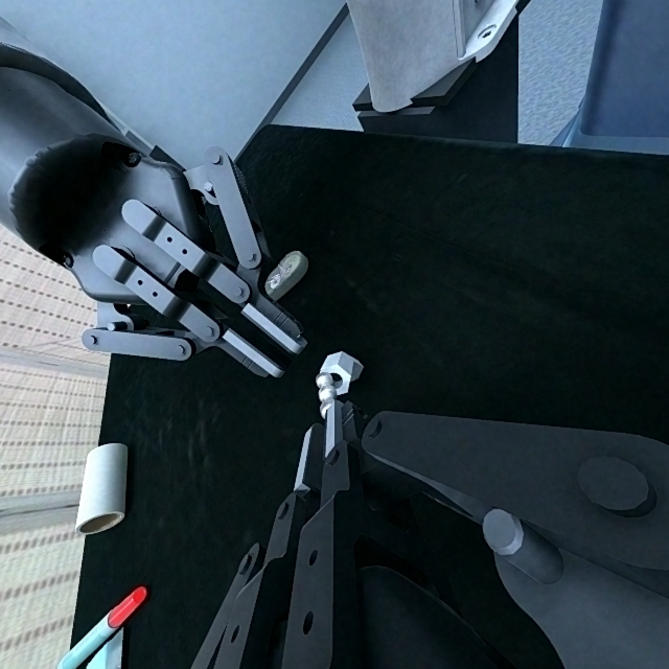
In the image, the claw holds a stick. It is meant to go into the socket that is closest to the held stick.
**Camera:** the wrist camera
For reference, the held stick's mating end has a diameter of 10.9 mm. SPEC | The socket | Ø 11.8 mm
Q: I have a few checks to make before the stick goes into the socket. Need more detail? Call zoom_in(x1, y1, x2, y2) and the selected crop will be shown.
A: zoom_in(270, 320, 380, 430)
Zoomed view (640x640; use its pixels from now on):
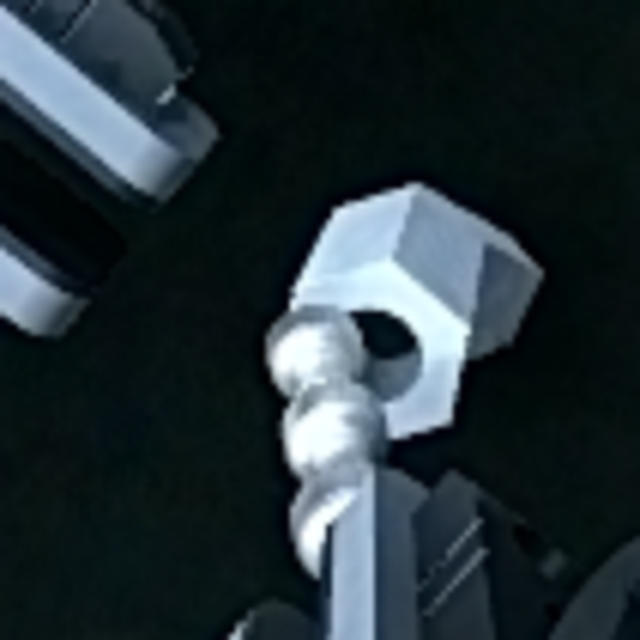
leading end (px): (313, 344)
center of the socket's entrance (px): (372, 356)
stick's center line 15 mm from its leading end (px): (331, 418)
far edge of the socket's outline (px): (355, 401)
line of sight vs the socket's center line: 23 degrees
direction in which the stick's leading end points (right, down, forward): [-0.17, -0.35, 0.92]
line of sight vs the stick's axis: 32 degrees
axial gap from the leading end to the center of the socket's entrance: 0.2 cm
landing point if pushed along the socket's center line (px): (316, 338)
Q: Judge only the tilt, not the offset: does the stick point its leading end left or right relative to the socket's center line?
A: left
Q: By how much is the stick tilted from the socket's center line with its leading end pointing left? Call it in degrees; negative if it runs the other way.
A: 19
